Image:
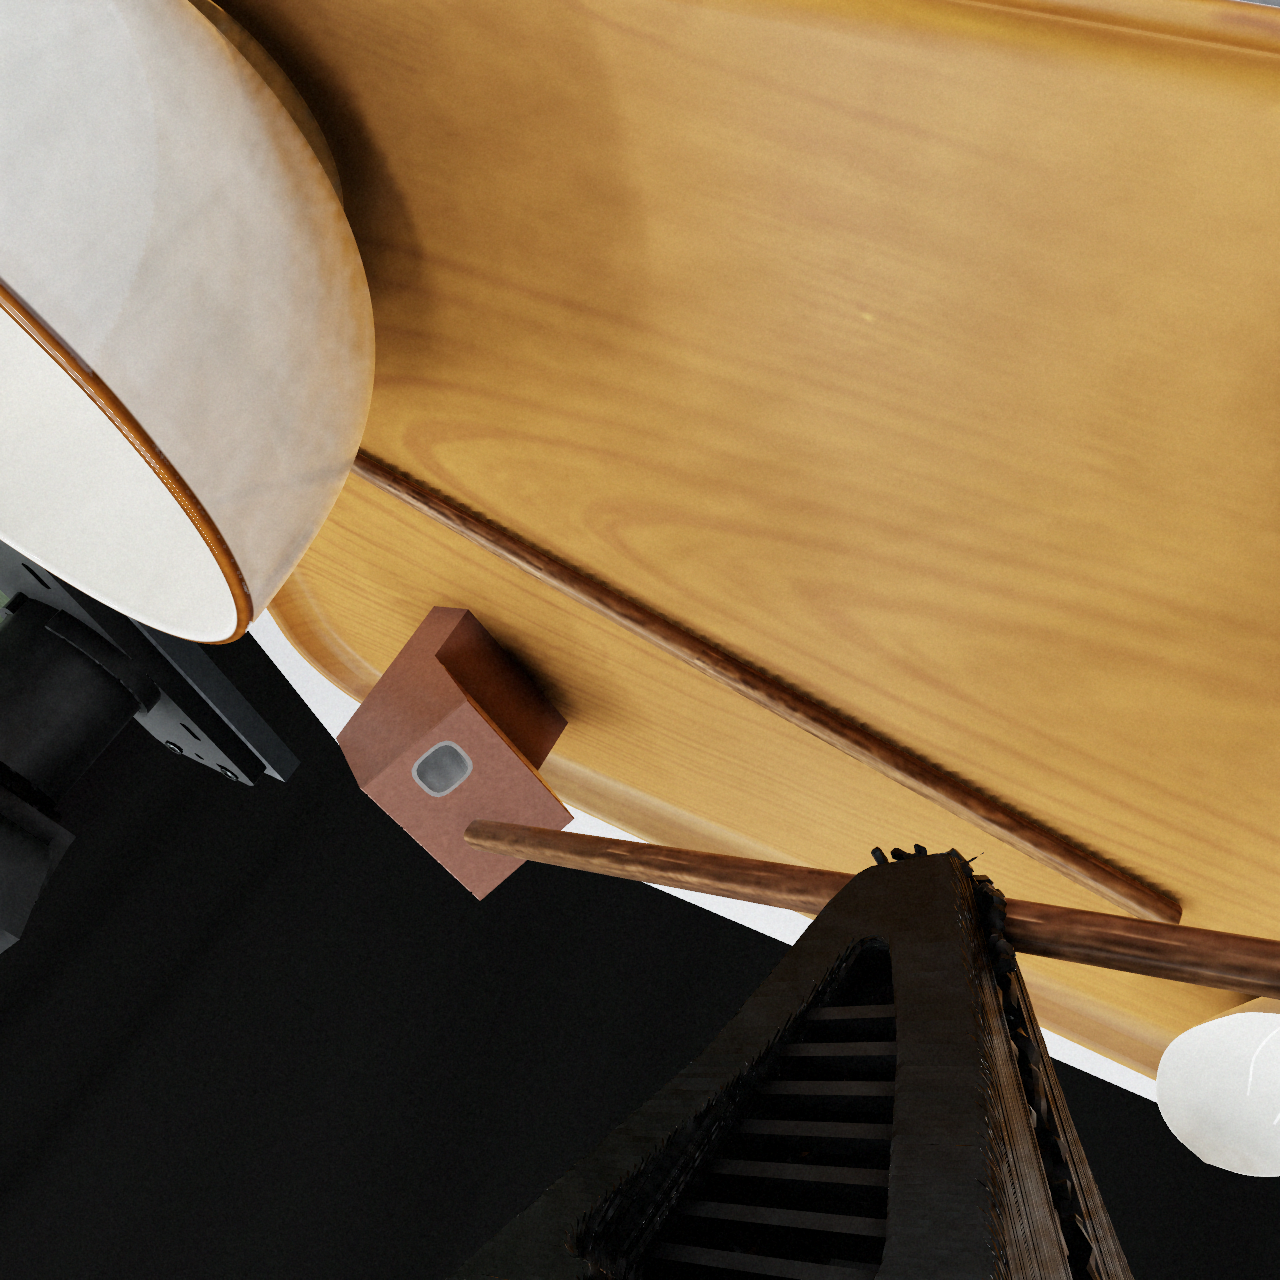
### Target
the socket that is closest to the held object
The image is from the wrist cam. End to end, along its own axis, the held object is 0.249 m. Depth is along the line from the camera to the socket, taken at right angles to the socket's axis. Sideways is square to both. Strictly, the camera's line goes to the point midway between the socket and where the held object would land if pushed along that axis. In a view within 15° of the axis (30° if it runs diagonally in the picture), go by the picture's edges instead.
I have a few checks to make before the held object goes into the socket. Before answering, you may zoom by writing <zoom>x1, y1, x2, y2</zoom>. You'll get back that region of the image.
<zoom>360, 700, 640, 980</zoom>
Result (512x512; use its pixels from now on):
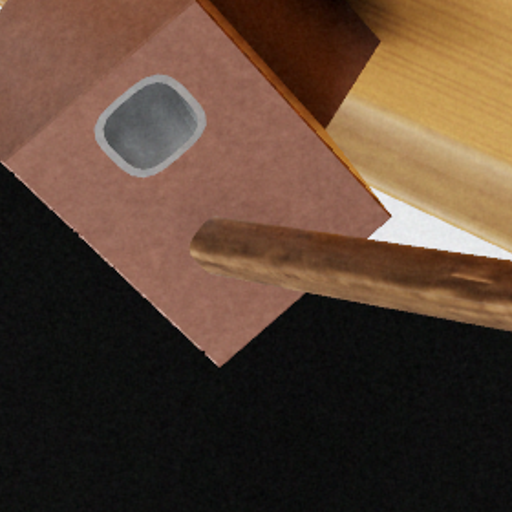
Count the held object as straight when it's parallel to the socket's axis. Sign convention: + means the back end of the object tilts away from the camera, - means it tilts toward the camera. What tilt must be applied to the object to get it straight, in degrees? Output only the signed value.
+17
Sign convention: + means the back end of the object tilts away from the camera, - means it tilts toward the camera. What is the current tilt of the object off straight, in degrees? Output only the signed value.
-17
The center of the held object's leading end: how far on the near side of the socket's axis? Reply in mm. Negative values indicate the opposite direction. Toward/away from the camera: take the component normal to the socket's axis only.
2
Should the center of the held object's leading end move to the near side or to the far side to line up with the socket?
far side
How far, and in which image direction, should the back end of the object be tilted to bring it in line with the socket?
21° to the left
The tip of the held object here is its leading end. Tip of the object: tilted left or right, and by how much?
Left by 21°
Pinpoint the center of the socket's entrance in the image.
(151, 126)
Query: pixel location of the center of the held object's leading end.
(211, 244)
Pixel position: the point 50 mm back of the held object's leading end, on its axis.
(450, 285)
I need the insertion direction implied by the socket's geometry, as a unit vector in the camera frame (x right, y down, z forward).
[-0.44, -0.37, 0.82]
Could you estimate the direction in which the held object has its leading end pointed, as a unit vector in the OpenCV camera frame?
[-0.59, 0.06, 0.80]
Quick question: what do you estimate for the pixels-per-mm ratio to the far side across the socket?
6.3
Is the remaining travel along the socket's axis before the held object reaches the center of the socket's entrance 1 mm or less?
no
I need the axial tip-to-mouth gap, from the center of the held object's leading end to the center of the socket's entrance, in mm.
31 mm
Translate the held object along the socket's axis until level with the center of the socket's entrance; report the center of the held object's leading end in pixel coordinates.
(136, 122)
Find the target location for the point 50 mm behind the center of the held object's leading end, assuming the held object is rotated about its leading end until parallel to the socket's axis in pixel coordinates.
(372, 504)
